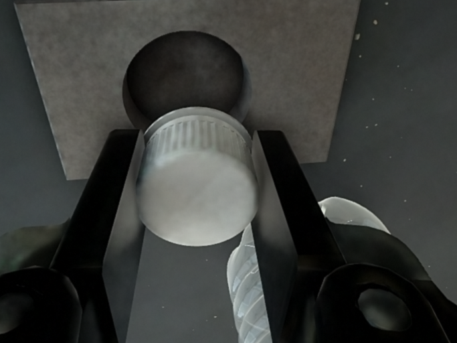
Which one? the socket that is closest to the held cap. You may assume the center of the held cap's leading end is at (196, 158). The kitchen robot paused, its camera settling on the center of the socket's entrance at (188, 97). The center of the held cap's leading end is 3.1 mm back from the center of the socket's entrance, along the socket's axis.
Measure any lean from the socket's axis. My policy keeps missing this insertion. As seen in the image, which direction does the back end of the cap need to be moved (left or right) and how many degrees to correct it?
Right, 4 degrees
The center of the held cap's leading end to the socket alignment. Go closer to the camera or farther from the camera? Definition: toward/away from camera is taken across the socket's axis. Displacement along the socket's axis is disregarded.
closer
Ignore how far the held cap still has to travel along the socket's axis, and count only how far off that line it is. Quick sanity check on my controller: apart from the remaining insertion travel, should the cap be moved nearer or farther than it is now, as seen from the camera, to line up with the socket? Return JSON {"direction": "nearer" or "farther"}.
{"direction": "nearer"}
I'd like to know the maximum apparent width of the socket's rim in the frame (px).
130
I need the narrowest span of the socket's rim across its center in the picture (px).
120
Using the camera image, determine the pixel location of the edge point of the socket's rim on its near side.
(179, 31)
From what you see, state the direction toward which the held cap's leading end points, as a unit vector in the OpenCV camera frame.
[-0.02, -0.55, 0.83]
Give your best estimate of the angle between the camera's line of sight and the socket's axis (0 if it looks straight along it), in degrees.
24
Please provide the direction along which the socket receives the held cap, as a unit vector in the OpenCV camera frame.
[-0.10, -0.55, 0.83]
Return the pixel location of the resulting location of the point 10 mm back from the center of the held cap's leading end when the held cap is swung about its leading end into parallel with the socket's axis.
(200, 184)
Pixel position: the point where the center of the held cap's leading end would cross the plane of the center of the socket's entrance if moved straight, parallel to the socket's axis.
(195, 151)
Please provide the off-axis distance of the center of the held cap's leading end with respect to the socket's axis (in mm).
14.4
